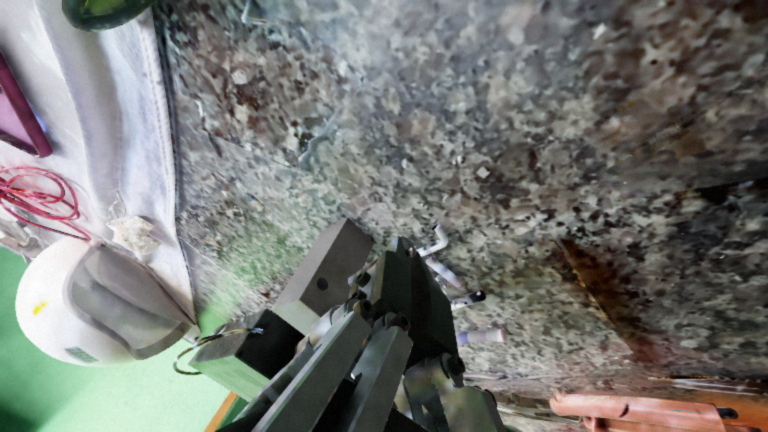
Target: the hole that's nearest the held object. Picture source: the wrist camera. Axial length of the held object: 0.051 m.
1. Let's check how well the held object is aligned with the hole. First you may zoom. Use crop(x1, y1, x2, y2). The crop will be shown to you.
crop(290, 240, 390, 340)
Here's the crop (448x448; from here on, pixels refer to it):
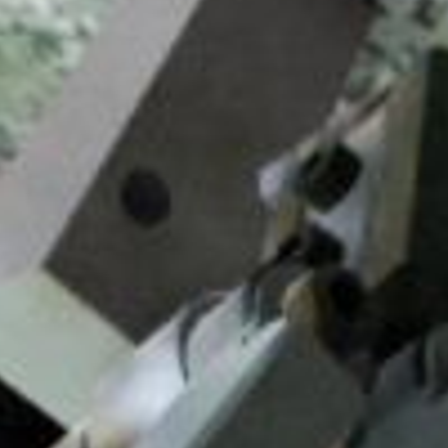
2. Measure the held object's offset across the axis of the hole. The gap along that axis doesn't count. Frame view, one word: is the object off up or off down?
down
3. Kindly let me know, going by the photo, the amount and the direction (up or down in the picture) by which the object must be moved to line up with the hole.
Up, 5.0 mm
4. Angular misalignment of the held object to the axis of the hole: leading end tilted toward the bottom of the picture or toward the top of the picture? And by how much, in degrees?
Unclear from this view: probably between 18° up and 14° down. I'd look again from closer, or from another side.
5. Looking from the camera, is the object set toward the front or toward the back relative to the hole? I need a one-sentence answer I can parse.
It is set toward the back.
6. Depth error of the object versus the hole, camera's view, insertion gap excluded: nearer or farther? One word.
farther
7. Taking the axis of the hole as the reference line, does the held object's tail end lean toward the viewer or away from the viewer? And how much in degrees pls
Hard to tell from this view: probably between 7° toward and 25° away. I'd look again from closer, or from another side.
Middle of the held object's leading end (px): [279, 190]
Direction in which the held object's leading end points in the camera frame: [-0.63, 0.51, 0.58]
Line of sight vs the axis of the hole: 38°
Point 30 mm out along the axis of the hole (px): [292, 143]
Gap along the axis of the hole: 17.9 mm
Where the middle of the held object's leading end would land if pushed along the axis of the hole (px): [194, 219]
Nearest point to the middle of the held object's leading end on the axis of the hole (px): [230, 166]
